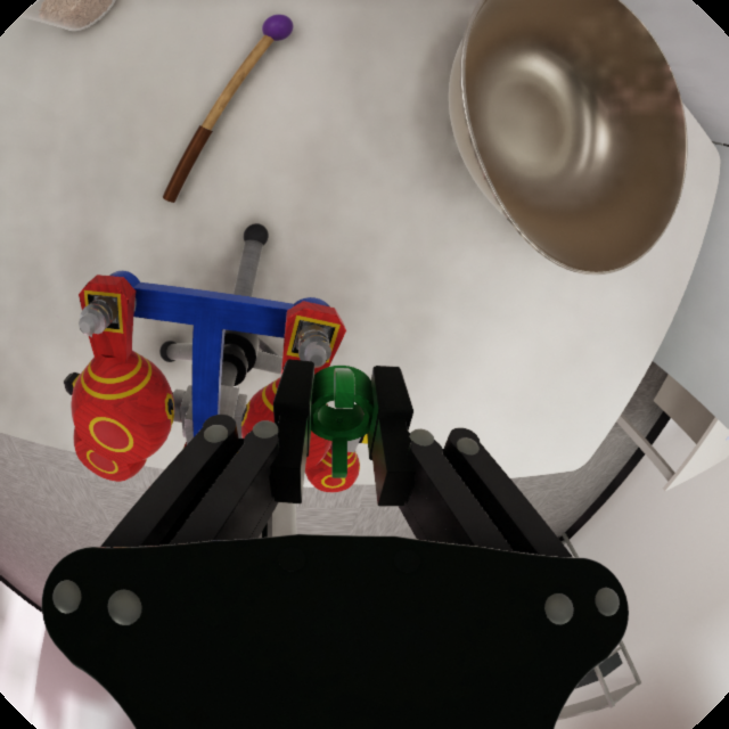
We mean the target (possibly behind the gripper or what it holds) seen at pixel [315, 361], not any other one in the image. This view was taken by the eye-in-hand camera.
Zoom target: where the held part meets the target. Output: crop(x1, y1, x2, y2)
crop(270, 330, 430, 490)
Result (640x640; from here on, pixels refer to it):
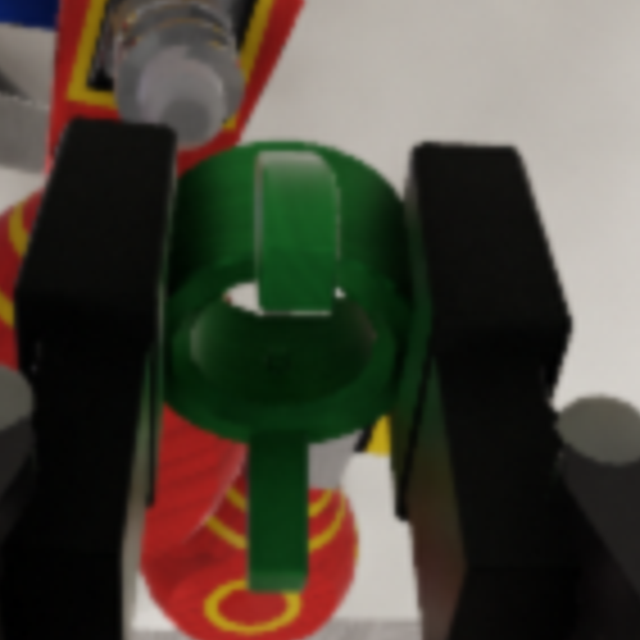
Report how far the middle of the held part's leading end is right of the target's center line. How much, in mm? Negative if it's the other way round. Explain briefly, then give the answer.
Leading end at (280, 240), target at (182, 124)
Gap along the axis ≈ 18.8 mm
Pushed straight on, it lands at (256, 100)
Its miss has a component of 75.8 px right
Scale that way ≈ 12.45 px/mm
Offset = 75.8 / 12.45 = 6.1 mm
Answer: 6.1
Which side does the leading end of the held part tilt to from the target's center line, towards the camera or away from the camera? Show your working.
Leading end at (280, 240)
10 mm back along its center line: (283, 347)
If it were straight, that would be at (297, 335)
The difference has a component of 10.7 px away from the camera
At about 12.03 px/mm, that's 10.7 / 12.03 = 0.9 mm
Its rear end leans asin(0.9 / 10) = 5° that way, so its leading end points towards the camera
Answer: Towards
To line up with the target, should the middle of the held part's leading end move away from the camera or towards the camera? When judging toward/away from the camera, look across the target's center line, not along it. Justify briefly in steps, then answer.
Leading end at (280, 240), target at (182, 124)
Gap along the axis ≈ 18.8 mm
Pushed straight on, it lands at (256, 100)
Its miss has a component of 14.6 px towards the camera
Scale that way ≈ 10.74 px/mm
Offset = 14.6 / 10.74 = 1.4 mm
Answer: Away
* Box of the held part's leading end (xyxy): [149, 135, 411, 332]
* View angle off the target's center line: 32 degrees
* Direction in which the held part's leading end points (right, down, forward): [-0.07, -0.61, 0.79]
